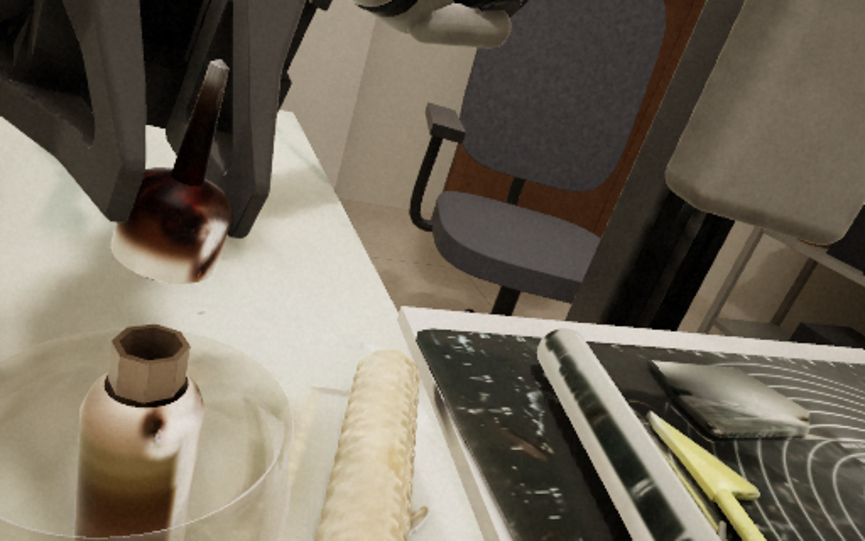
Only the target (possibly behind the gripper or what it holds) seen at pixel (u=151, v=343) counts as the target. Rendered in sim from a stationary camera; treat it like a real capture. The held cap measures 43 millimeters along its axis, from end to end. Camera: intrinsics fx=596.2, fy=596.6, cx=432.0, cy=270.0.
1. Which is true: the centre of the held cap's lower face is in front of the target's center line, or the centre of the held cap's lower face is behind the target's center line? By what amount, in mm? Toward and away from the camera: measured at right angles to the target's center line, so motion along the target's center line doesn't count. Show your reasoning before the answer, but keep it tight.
Bottom at (164, 259), target at (151, 343)
Gap along the axis ≈ 20.9 mm
Pushed straight on, it lands at (153, 343)
Its miss has a component of 0.4 px away from the viewer
Scale that way ≈ 2.59 px/mm
Offset = 0.4 / 2.59 = 0.2 mm
So: Behind, 0.2 mm
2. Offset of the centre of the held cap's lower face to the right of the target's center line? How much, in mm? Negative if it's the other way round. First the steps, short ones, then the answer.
Bottom at (164, 259), target at (151, 343)
Gap along the axis ≈ 20.9 mm
Pushed straight on, it lands at (153, 343)
Its miss has a component of 1.6 px to the right
Scale that way ≈ 4.96 px/mm
Offset = 1.6 / 4.96 = 0.3 mm
So: 0.3
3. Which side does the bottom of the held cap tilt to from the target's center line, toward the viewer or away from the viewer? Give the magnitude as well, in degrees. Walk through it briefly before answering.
If it were straight, the held cap would be seen about 63° from end-on
It's seen about 60° from end-on
Its tail end leans 63 - 60 = 3° toward the viewer, so its bottom points away from the viewer
So: Away, 3 deg
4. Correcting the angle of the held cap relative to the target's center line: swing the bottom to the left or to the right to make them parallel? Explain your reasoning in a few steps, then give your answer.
Bottom at (164, 259)
30 mm back along its center line: (202, 127)
If it were straight, that would be at (182, 119)
The difference has a component of 20.9 px to the right
At about 5.78 px/mm, that's 20.9 / 5.78 = 3.6 mm
Its tail end leans asin(3.6 / 30) = 7° that way, so its bottom points to the left
So: Right
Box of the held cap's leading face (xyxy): [109, 234, 214, 287]
